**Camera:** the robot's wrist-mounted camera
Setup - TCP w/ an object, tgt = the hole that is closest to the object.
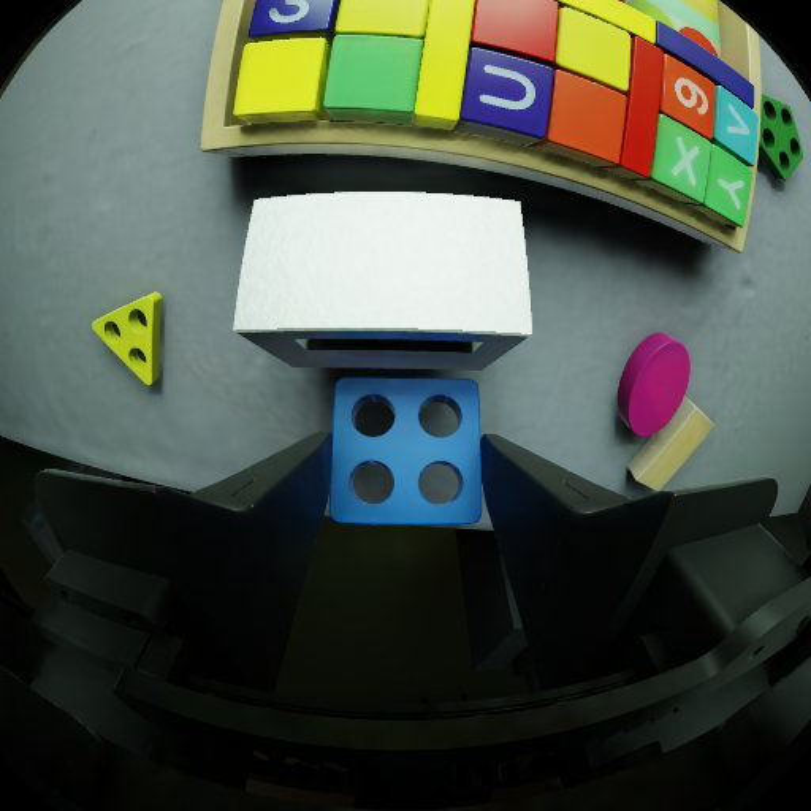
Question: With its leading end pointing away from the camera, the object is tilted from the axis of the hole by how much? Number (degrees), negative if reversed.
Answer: 10.3
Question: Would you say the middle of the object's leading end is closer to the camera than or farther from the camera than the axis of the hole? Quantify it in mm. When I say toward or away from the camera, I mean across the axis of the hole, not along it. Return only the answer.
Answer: 17.3 mm farther
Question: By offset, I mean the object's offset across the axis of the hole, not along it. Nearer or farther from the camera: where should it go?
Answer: nearer
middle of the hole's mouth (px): [388, 345]
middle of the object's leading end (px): [406, 381]
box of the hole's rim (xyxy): [293, 339, 483, 352]
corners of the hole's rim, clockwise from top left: [293, 339], [483, 342], [473, 352], [306, 350]
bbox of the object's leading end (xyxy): [336, 376, 476, 386]
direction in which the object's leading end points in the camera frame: [0.01, -0.97, 0.24]
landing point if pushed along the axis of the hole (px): [407, 357]
